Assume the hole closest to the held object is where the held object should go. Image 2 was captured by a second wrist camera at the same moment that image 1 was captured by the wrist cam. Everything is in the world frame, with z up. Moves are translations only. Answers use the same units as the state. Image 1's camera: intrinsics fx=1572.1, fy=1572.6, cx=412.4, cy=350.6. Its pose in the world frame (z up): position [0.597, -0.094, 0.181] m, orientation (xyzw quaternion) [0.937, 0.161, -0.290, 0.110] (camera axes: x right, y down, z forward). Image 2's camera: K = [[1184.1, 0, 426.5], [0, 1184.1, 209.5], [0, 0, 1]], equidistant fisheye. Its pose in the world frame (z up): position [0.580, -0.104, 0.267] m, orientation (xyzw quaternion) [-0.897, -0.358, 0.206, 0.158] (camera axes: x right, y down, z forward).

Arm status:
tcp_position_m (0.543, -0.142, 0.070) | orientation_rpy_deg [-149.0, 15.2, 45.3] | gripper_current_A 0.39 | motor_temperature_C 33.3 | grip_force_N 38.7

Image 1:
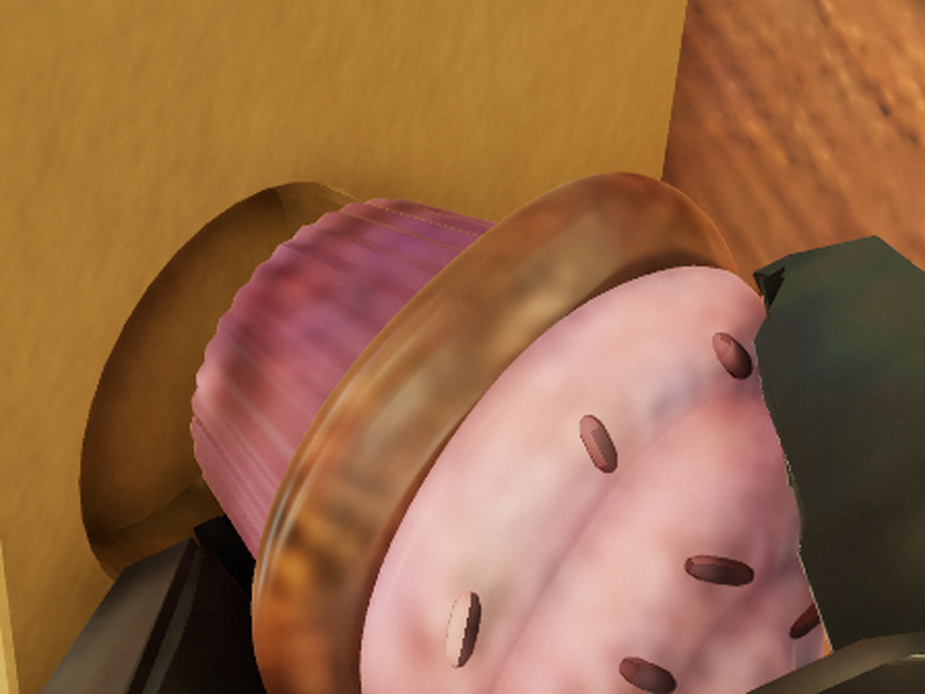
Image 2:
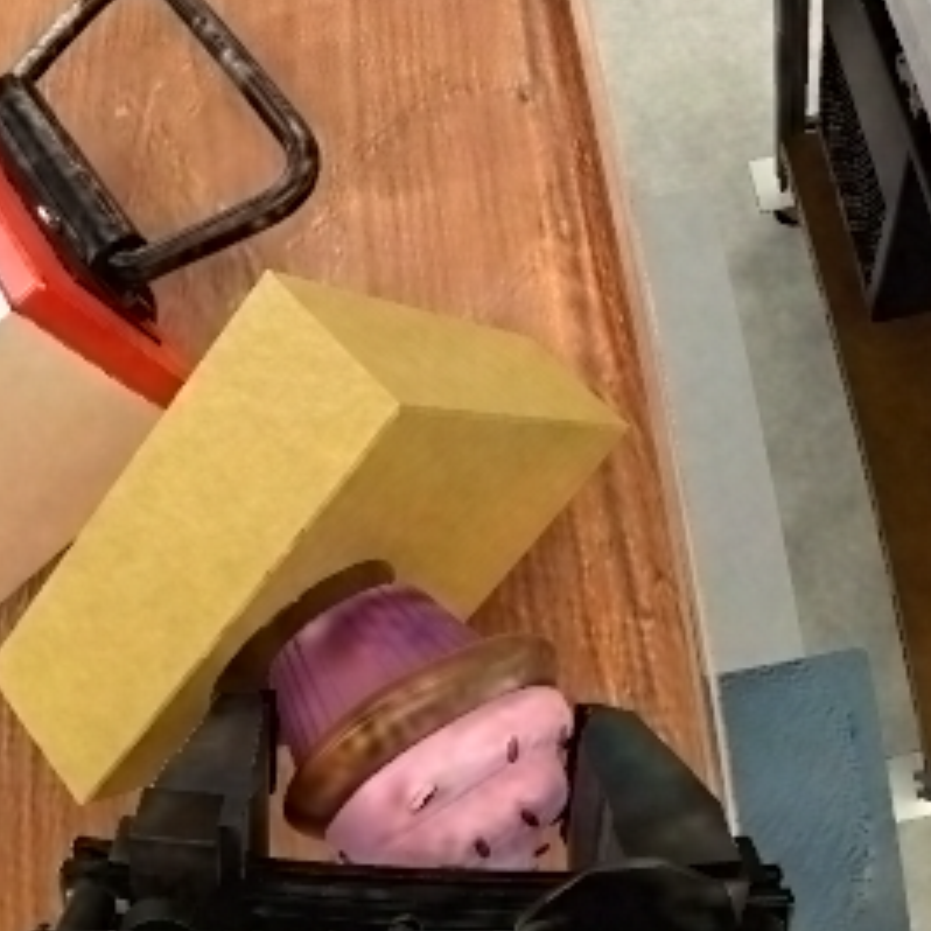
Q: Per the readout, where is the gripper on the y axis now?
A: -0.142
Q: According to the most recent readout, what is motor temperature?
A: 33.3 C
